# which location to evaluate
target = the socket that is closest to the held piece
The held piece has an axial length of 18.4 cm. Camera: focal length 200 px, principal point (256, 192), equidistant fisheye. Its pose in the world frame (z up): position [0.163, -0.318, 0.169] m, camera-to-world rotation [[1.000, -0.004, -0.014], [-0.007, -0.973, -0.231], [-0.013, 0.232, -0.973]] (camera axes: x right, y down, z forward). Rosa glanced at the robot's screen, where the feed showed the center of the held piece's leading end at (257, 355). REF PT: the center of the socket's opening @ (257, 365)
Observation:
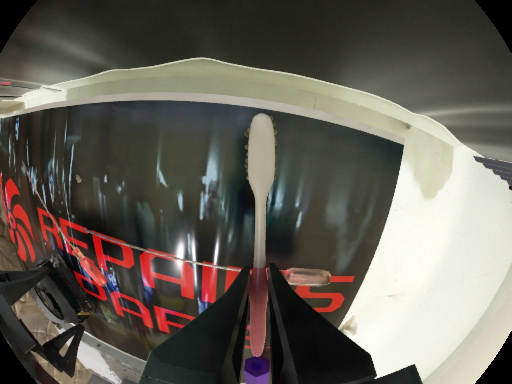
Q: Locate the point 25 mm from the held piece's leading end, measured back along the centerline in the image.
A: (257, 343)
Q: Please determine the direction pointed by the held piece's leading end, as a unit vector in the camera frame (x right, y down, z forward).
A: [-0.01, 0.95, 0.31]
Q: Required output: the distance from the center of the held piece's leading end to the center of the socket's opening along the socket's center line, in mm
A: 28.8
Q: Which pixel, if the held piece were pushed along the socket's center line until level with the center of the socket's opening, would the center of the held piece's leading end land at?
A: (257, 368)
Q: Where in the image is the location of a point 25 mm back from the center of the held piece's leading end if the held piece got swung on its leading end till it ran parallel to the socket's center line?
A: (256, 341)
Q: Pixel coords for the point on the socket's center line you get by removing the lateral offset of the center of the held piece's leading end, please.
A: (257, 352)
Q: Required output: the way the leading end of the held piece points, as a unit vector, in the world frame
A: [-0.02, -1.00, -0.08]
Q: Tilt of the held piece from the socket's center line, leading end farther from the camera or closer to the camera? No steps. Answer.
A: farther
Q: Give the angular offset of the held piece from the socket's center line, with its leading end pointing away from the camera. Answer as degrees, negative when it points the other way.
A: 5
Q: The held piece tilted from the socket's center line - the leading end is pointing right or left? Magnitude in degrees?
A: 1° left
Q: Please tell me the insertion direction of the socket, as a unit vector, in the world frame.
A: [0.00, -1.00, 0.00]
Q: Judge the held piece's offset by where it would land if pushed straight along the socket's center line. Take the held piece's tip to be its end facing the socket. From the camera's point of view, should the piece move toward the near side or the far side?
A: Toward the far side.
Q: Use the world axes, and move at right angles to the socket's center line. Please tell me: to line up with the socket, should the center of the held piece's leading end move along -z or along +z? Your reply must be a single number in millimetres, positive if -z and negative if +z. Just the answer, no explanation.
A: 3.6
